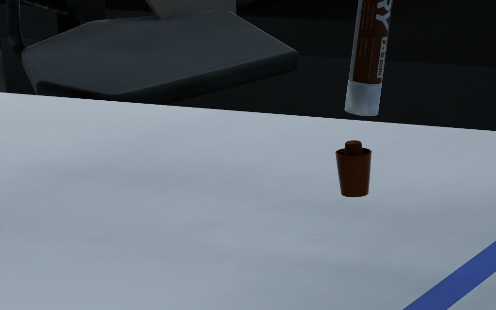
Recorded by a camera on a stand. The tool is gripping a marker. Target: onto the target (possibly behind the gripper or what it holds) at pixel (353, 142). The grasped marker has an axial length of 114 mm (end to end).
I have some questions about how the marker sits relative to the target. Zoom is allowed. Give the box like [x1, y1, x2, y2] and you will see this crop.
[310, 60, 420, 170]
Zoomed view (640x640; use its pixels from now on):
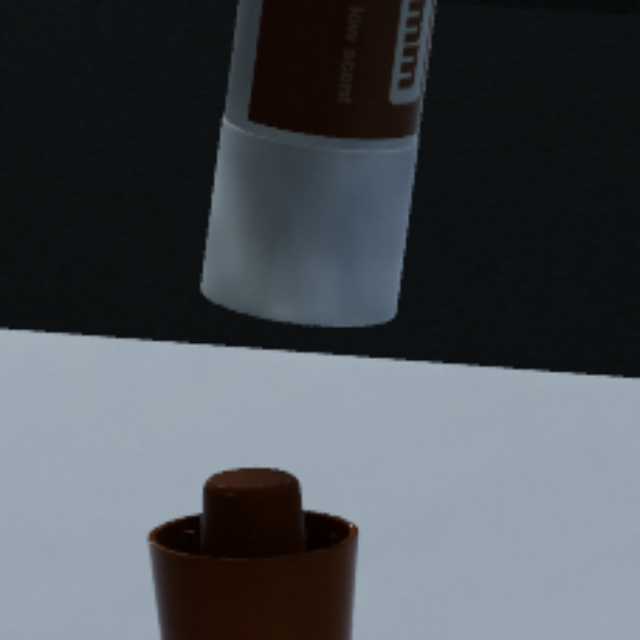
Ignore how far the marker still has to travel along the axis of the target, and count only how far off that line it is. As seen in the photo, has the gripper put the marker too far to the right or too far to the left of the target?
It has put it too far to the right.
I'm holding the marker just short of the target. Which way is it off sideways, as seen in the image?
Right.
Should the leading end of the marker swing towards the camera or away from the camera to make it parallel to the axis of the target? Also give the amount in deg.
away, 1°
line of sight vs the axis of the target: 76°
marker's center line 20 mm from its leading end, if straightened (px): [291, 86]
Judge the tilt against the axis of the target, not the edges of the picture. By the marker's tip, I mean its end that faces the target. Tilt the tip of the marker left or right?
Right
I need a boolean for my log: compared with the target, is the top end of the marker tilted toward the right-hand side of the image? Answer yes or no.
yes
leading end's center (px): [298, 303]
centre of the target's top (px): [251, 477]
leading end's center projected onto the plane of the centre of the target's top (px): [303, 470]
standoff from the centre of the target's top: 15.6 mm
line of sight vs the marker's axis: 78°
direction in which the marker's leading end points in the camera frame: [-0.11, 0.96, 0.24]
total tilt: 9°
